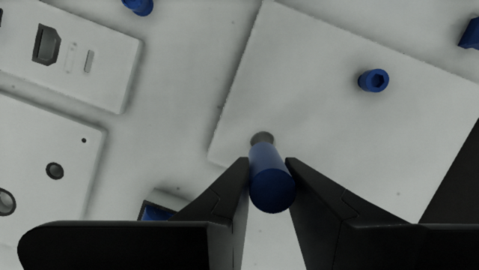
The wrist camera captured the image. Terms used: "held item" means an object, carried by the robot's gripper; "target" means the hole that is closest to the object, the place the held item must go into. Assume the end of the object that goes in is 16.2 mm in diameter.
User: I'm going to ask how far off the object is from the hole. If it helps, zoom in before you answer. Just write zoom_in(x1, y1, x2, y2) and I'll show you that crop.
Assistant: zoom_in(210, 100, 310, 200)
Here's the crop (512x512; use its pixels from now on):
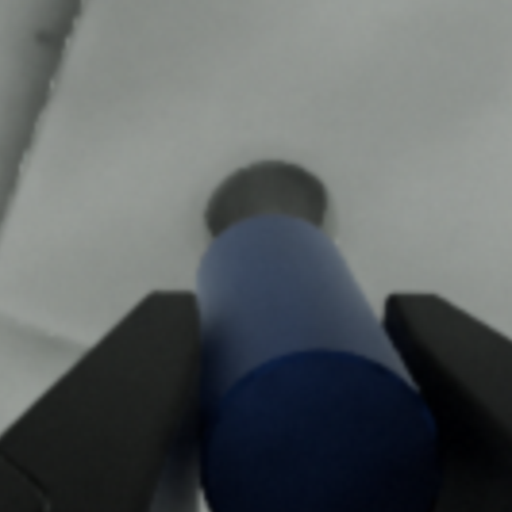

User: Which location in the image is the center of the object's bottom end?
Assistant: (272, 288)

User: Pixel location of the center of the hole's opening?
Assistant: (270, 226)

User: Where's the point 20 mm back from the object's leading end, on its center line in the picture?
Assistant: (286, 340)

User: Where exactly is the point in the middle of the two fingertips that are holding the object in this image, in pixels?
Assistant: (274, 349)

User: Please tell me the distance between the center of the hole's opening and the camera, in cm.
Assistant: 16.1 cm

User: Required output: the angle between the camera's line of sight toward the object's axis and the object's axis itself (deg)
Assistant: 14 degrees

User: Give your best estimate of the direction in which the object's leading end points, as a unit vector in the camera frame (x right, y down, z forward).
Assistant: [0.03, -0.15, 0.99]

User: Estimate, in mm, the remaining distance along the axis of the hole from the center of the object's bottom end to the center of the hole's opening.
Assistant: Hard to tell from nearly end-on: probably 21 to 38 mm. A side view would help.

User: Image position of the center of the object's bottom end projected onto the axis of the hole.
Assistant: (288, 286)

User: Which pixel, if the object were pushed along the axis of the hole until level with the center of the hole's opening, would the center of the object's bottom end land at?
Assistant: (257, 227)

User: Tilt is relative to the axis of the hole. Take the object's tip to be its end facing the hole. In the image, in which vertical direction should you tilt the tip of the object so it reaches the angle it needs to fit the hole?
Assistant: Up

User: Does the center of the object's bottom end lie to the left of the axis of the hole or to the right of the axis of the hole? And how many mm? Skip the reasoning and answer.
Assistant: Left, 1.7 mm

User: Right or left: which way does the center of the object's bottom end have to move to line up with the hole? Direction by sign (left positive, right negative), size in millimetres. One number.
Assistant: -1.7

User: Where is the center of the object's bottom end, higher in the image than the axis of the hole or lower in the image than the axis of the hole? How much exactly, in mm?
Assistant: Lower, 0.2 mm

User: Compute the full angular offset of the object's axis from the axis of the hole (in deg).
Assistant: 2 degrees
